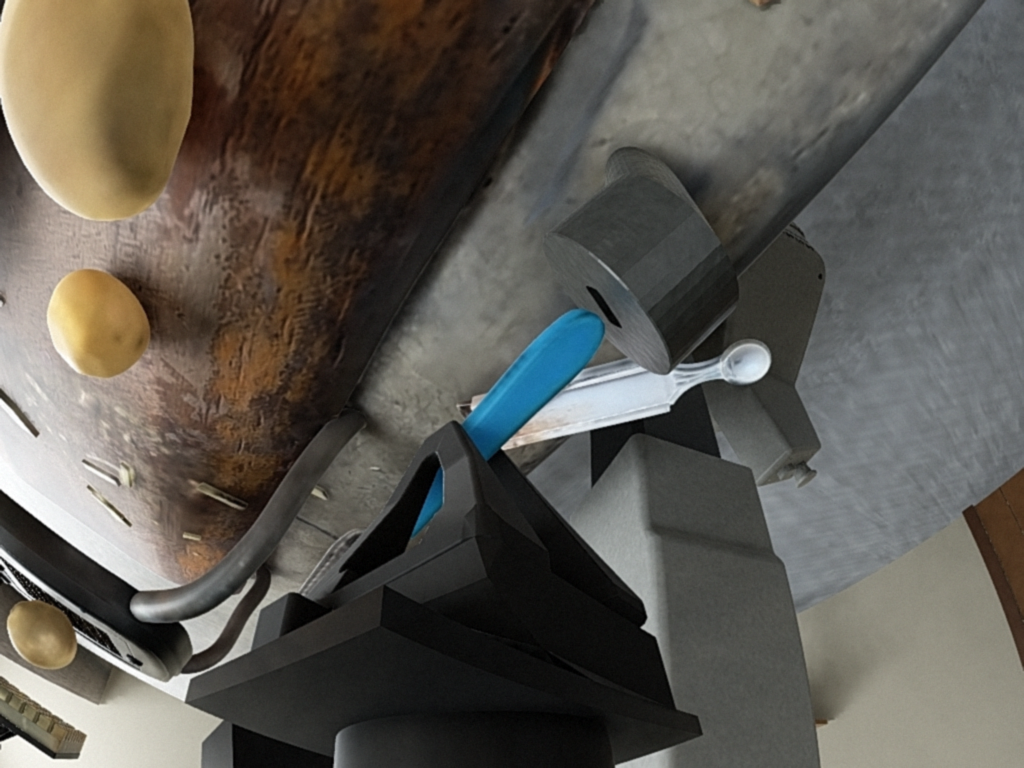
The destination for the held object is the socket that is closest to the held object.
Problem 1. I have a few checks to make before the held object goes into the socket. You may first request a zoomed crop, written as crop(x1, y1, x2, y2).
crop(460, 230, 720, 490)
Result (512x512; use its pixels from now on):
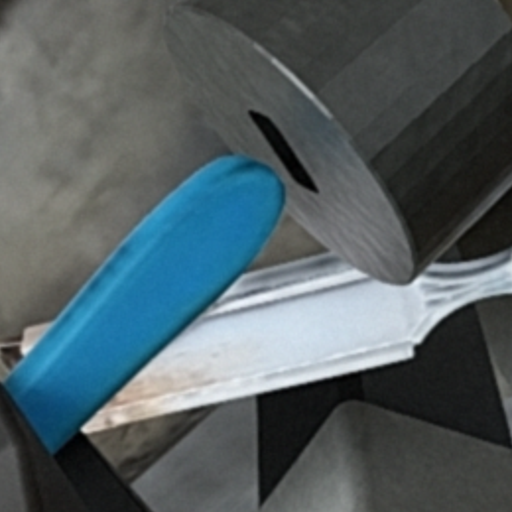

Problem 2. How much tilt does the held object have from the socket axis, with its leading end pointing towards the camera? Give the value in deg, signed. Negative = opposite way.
0

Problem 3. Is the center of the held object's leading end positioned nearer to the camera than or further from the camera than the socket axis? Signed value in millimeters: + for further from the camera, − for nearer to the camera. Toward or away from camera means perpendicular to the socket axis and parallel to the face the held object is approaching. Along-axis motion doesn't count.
-3.7

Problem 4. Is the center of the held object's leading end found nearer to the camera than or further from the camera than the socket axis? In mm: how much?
nearer, 3.7 mm

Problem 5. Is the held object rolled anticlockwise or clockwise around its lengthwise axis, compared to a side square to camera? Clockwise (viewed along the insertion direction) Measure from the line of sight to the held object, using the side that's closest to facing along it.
clockwise

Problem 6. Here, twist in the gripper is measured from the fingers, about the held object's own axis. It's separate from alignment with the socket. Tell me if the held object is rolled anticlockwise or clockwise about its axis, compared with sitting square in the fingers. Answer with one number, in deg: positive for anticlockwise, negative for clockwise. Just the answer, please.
+2

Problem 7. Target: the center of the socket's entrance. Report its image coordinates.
(283, 151)

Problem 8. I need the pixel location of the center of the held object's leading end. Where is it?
(268, 168)

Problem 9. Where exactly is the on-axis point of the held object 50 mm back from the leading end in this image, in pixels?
(65, 383)

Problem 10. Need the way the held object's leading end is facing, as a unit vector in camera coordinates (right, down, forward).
[0.69, -0.73, 0.02]

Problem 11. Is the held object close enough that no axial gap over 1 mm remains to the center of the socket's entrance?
no

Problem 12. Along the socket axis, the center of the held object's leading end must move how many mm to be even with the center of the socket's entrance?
5.0 mm

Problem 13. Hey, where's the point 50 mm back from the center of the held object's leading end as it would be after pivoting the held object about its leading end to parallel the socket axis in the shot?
(47, 364)

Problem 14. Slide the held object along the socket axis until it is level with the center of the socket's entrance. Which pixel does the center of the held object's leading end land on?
(289, 149)
